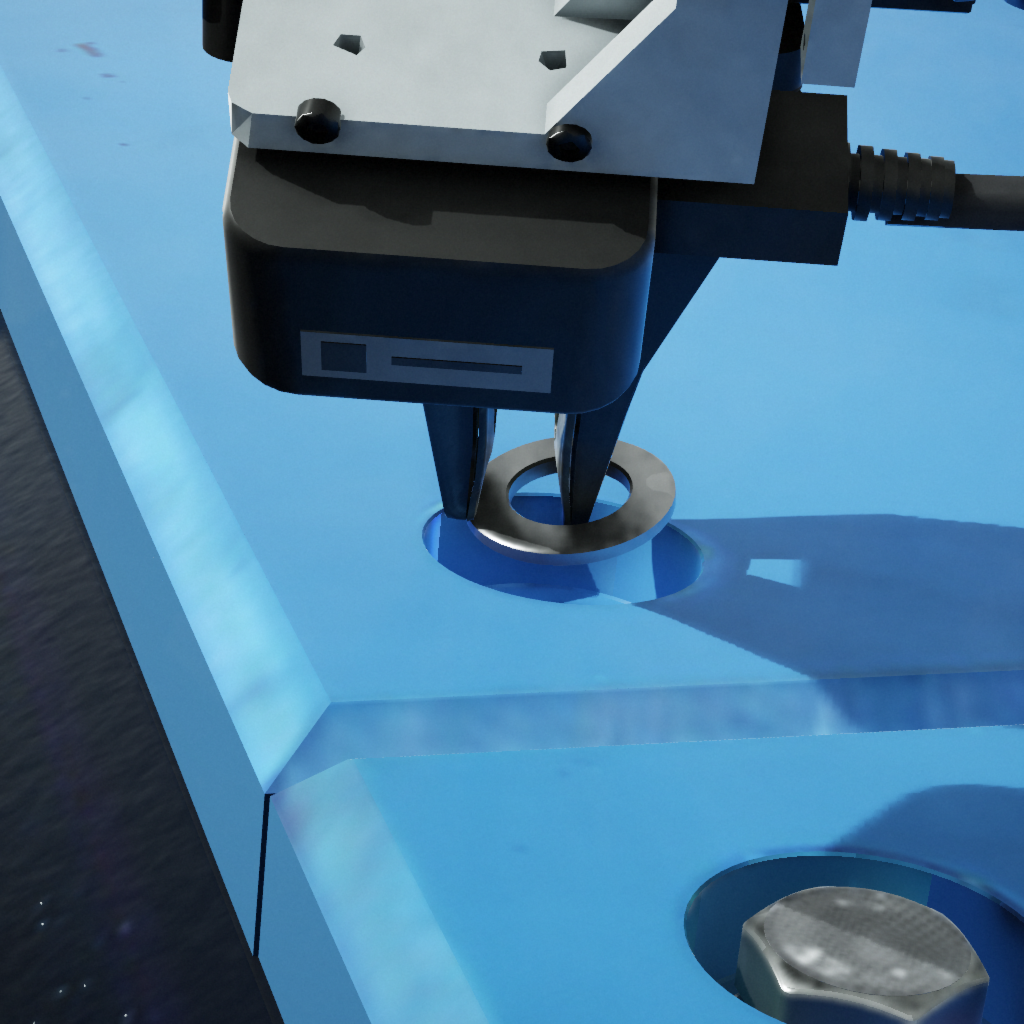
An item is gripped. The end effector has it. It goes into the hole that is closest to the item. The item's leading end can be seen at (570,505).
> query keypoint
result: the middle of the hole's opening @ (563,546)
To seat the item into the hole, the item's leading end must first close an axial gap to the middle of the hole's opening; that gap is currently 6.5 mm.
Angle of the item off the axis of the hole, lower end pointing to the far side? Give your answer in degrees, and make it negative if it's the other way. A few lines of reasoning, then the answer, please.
If it were straight, the item would be seen about 68° from end-on
It's seen about 56° from end-on
Its upper end leans 68 - 56 = 12° to the near side, so its lower end points to the far side
Final answer: 12
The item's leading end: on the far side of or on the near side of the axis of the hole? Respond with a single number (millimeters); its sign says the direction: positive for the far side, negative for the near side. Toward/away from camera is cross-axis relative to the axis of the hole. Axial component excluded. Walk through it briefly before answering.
Lower end at (570,505), hole at (563,546)
Gap along the axis ≈ 6.5 mm
Pushed straight in, it lands at (565,547)
Its miss has a component of 1.2 px to the near side
Scale that way ≈ 2.68 px/mm
Offset = 1.2 / 2.68 = 0.4 mm
Final answer: -0.4
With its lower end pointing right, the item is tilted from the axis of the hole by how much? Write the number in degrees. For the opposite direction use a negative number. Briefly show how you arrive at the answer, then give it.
Lower end at (570,505)
10 mm back along its center line: (565,446)
If it were straight, that would be at (577,439)
The difference has a component of 11.6 px left
At about 7.14 px/mm, that's 11.6 / 7.14 = 1.6 mm
Its upper end leans asin(1.6 / 10) = 9° that way, so its lower end points right
Final answer: 9
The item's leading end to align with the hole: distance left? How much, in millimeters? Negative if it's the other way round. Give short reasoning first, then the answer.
Lower end at (570,505), hole at (563,546)
Gap along the axis ≈ 6.5 mm
Pushed straight in, it lands at (565,547)
Its miss has a component of 2.6 px right
Scale that way ≈ 7.01 px/mm
Offset = 2.6 / 7.01 = 0.4 mm
Final answer: 0.4
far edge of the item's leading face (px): (573,448)
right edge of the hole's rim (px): (703,562)
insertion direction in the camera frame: [-0.10, 0.92, 0.37]
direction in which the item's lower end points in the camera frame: [0.08, 0.83, 0.56]
